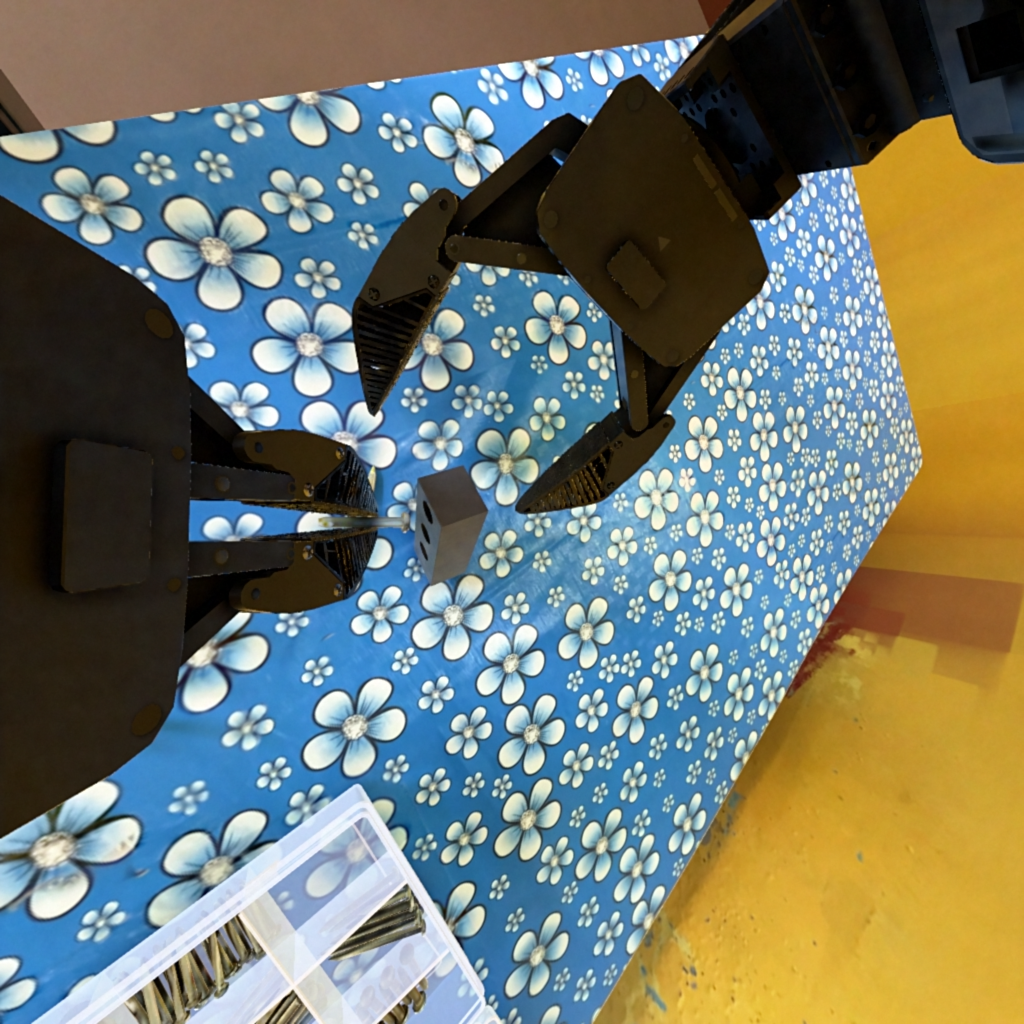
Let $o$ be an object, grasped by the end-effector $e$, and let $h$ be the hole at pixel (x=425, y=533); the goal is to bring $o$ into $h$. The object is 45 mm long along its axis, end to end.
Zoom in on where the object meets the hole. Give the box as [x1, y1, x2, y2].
[320, 460, 440, 580]
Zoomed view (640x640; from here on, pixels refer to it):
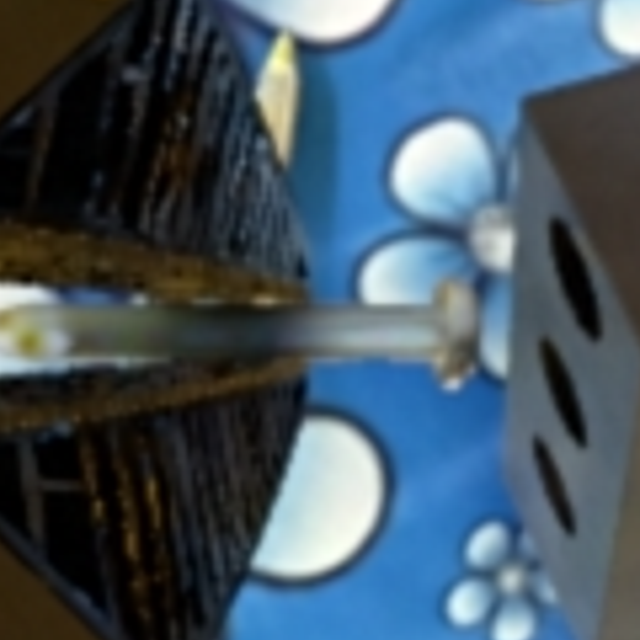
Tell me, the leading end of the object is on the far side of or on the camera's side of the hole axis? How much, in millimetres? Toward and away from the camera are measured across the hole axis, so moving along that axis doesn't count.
Unclear from this view: somewhere between 5.0 mm to the camera's side and 7.0 mm to the far side. A closer look or another angle would help.
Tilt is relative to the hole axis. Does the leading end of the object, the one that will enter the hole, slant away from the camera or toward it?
away
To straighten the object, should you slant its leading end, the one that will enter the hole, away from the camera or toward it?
toward
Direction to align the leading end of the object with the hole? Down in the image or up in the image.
down
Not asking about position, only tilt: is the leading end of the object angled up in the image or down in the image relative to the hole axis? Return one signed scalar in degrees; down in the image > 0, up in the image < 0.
18
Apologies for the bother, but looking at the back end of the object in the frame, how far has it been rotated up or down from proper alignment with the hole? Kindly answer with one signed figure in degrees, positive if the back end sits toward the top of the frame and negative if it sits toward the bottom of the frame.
+18°
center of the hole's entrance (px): [562, 392]
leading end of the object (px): [475, 330]
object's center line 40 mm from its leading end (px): [51, 332]
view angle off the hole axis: 78 degrees
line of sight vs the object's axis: 74 degrees
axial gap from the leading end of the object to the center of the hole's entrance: 6.3 mm
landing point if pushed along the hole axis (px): [532, 311]
